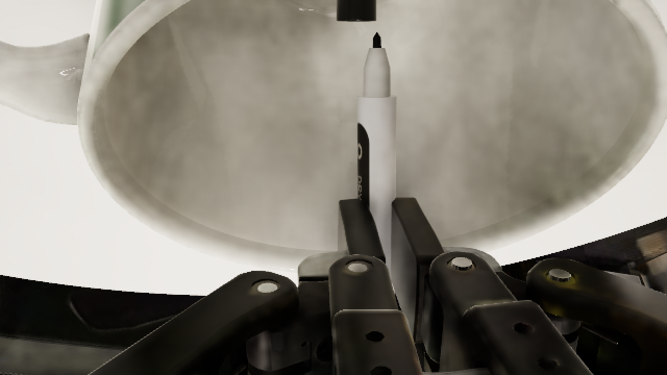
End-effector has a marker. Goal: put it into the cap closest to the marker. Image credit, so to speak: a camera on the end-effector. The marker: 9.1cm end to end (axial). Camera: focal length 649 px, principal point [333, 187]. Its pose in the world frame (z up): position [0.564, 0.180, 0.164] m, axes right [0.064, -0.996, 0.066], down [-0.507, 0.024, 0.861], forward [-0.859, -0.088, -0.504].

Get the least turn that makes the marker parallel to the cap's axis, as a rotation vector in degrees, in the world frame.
[0, -1, 0]

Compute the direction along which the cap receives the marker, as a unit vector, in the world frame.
[0.70, 0.00, -0.72]

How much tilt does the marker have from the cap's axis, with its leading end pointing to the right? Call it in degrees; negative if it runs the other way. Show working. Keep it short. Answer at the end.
Leading end at [377, 31]
30 mm back along its center line: [376, 150]
If it were straight, that would be at [375, 150]
The difference has a component of 1.2 px to the right
At about 3.86 px/mm, that's 1.2 / 3.86 = 0.3 mm
Its tail end leans asin(0.3 / 30) = 1° that way, so its leading end points to the left
Answer: -1

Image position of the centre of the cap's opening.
[356, 21]

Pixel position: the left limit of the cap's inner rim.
[341, 21]

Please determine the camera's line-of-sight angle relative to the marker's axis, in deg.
89°

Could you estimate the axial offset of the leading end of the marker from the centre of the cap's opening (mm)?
2.5 mm

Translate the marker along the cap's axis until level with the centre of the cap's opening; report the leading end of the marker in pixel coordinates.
[377, 21]
